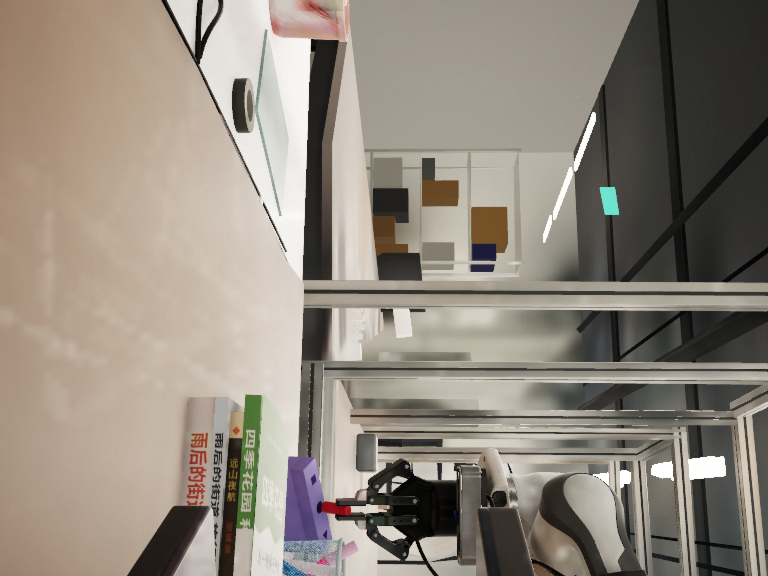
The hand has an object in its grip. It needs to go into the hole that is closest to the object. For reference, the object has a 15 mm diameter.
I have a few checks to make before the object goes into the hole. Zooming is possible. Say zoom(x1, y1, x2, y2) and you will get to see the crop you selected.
zoom(270, 470, 370, 570)
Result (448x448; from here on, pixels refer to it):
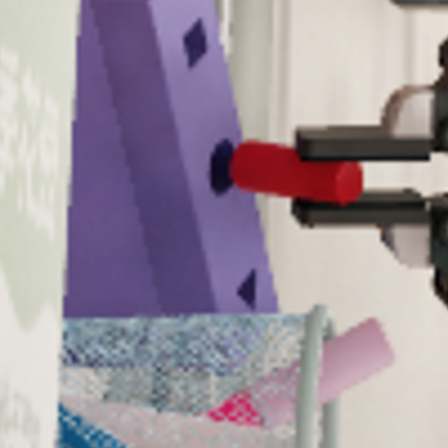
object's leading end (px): (242, 164)
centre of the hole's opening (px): (222, 167)
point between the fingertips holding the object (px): (299, 176)
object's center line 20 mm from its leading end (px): (297, 172)
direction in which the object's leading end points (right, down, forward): [-0.84, 0.01, 0.54]
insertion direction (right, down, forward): [-0.90, 0.00, 0.44]
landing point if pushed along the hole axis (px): (226, 162)
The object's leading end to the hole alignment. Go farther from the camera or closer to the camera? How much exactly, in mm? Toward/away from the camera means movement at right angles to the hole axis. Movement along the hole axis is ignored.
Unclear from this view: somewhere between 6.0 mm closer and 6.0 mm farther. A closer look or another angle would help.
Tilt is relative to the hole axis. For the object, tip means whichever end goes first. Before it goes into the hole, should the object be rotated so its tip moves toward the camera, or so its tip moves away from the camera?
It should be rotated so its tip moves toward the camera.
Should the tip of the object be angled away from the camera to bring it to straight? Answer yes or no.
no
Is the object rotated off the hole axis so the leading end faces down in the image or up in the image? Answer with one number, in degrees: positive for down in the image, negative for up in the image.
-1
